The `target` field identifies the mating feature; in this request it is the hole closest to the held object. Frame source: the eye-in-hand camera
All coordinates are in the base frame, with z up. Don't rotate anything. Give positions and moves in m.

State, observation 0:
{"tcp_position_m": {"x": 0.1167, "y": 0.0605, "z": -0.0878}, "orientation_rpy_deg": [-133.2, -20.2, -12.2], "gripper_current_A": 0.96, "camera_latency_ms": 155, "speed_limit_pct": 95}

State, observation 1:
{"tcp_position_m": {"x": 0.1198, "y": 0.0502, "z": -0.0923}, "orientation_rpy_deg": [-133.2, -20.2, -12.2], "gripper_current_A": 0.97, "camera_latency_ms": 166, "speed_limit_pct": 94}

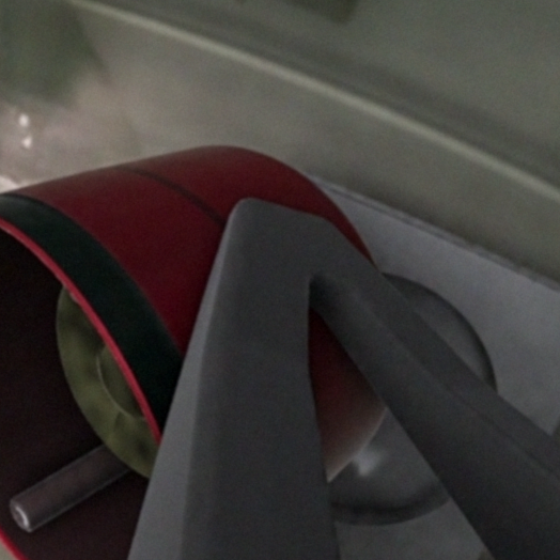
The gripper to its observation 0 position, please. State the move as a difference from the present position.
{"x": -0.0031, "y": 0.0103, "z": 0.0045}
